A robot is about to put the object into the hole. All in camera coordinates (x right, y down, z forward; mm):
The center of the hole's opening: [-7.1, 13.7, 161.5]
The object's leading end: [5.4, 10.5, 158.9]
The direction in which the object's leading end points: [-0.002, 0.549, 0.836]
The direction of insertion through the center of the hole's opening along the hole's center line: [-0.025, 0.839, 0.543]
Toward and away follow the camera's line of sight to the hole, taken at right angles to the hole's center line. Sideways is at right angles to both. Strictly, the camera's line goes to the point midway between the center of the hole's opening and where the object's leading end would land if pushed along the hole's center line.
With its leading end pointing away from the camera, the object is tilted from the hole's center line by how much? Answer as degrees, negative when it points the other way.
23.8

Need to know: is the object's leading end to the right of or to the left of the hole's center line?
Right

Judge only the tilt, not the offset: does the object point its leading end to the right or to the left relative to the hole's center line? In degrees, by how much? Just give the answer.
Right, 0.9°
